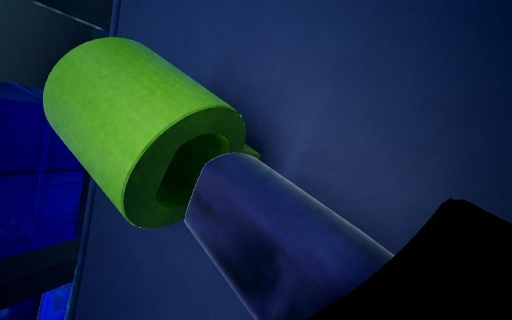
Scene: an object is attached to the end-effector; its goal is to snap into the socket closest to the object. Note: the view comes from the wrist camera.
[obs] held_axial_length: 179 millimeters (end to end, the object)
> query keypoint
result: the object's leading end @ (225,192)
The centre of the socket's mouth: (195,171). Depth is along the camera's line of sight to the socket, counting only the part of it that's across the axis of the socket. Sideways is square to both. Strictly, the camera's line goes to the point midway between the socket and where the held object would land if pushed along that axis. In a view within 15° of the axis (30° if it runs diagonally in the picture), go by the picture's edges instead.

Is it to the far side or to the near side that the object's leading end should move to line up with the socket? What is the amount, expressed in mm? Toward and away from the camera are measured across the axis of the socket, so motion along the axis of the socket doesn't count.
1.7 mm to the near side

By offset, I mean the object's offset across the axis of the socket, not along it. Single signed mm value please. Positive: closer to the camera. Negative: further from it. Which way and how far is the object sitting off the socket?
-1.7

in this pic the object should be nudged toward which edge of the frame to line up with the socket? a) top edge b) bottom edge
b

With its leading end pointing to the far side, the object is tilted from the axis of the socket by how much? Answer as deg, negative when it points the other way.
19

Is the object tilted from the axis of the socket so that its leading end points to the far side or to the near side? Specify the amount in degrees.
19 deg to the far side
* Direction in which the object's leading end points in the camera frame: [-0.61, -0.43, 0.66]
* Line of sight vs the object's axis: 48 deg
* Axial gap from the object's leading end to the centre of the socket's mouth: 14.1 mm
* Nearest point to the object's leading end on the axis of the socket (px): (220,195)
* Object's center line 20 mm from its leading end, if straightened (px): (266,230)
